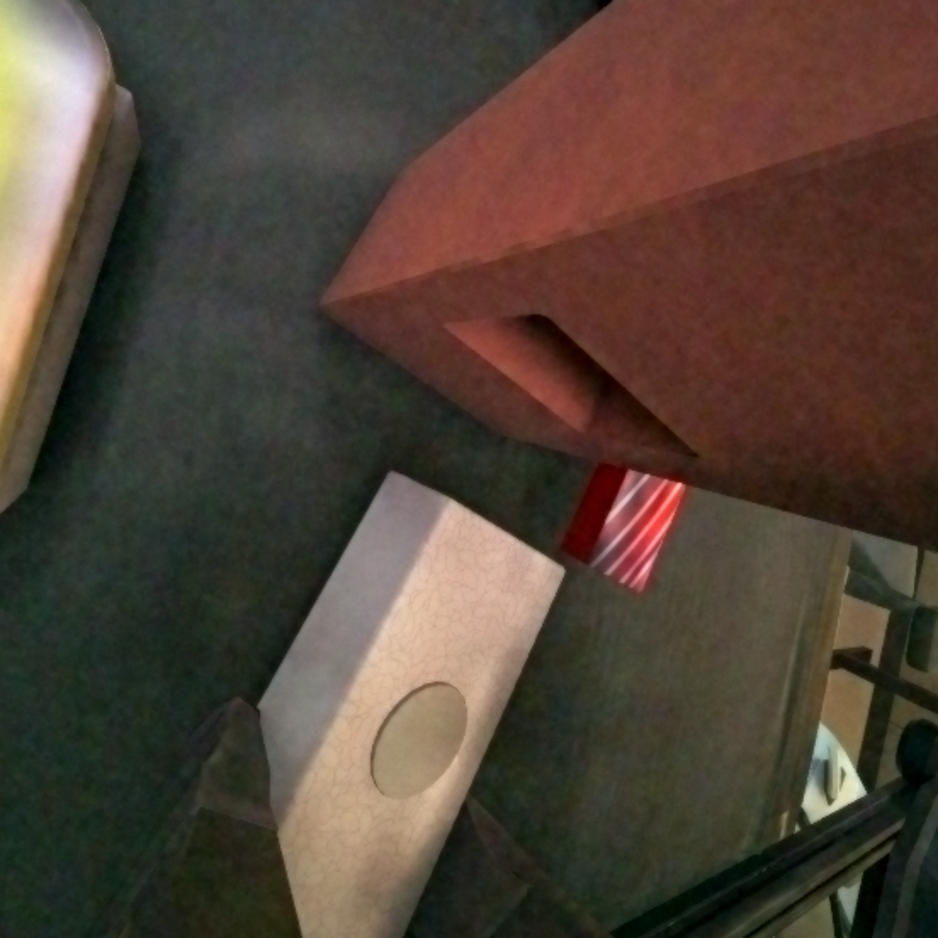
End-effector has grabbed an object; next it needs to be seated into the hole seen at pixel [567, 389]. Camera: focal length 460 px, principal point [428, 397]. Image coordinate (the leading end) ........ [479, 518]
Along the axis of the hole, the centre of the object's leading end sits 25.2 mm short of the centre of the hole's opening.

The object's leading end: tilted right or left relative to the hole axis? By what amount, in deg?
0°
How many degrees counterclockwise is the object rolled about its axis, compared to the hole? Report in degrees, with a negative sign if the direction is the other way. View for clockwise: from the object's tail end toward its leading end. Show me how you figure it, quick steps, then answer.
Across its leading end, its midline runs from [416, 481] to [530, 550]
Matched to the hole, that would run from [412, 479] to [534, 552]
So it's rolled about 4° clockwise
Answer: -4
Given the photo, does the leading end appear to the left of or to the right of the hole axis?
Left
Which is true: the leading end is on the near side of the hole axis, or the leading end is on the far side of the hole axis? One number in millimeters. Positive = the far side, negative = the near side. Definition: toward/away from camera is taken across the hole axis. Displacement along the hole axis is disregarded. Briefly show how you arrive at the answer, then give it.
Leading end at [479, 518], hole at [567, 389]
Gap along the axis ≈ 25.2 mm
Pushed straight in, it lands at [533, 411]
Its miss has a component of 33.7 px to the far side
Scale that way ≈ 1.46 px/mm
Offset = 33.7 / 1.46 = 23.1 mm
Answer: 23.1
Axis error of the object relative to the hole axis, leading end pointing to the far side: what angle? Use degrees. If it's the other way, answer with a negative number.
3
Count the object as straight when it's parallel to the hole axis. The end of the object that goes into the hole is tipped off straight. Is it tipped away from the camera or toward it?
away
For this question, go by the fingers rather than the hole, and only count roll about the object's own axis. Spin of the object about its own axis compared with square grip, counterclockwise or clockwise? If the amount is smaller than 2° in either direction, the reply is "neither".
Clockwise
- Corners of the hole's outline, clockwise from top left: [439, 323], [543, 313], [702, 458], [580, 433]
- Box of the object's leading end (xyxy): [388, 467, 569, 569]
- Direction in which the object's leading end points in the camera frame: [0.48, -0.85, 0.21]
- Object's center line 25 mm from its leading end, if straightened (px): [420, 635]
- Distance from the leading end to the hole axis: 23.4 mm
